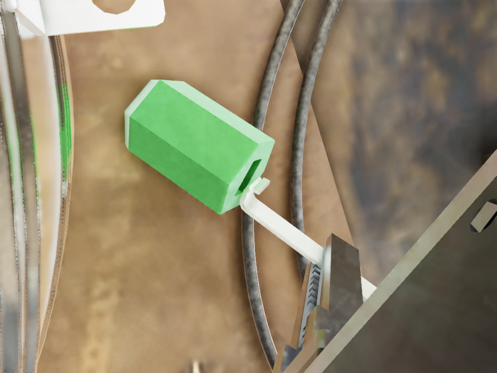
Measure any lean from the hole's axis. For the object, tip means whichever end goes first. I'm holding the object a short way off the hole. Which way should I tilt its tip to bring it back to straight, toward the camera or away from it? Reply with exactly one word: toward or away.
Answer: away
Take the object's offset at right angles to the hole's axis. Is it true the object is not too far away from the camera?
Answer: No
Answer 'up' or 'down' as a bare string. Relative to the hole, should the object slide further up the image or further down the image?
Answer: up
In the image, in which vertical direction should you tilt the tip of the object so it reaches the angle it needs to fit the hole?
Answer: Down
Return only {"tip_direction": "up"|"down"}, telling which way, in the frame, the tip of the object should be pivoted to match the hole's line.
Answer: {"tip_direction": "down"}
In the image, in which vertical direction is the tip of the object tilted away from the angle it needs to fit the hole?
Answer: Up
